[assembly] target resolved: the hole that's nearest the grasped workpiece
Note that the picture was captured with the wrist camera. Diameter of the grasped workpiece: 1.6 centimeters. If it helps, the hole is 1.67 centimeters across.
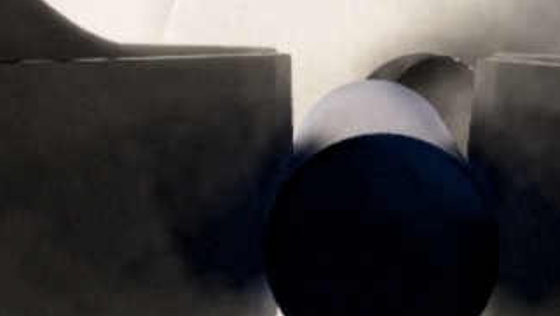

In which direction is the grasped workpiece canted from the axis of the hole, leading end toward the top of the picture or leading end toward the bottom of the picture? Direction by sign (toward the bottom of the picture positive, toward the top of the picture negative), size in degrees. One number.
-3

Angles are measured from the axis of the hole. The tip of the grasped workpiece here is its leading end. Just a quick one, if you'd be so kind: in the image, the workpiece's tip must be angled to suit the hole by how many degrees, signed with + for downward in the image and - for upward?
+3°

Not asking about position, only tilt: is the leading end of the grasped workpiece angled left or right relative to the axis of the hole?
Left

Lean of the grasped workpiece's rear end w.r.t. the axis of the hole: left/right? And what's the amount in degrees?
Right, 16°

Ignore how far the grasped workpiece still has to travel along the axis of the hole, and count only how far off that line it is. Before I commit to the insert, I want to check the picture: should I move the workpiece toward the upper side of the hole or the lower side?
Move it toward the upper side in the picture.

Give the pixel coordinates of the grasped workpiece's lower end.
[372, 158]

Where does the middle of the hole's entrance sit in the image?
[423, 135]

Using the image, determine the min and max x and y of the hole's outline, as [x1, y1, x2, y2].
[346, 53, 504, 216]

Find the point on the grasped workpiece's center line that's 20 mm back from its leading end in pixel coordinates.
[375, 187]

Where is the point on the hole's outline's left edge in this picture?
[345, 133]

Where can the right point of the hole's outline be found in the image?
[505, 136]

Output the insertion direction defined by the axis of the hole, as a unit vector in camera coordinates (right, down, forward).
[0.29, -0.06, 0.96]

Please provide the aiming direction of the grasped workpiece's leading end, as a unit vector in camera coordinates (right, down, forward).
[0.02, -0.12, 0.99]

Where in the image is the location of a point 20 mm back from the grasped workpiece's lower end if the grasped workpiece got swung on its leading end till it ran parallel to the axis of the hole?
[313, 173]

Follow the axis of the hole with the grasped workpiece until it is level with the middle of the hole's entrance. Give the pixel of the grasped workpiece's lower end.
[383, 155]
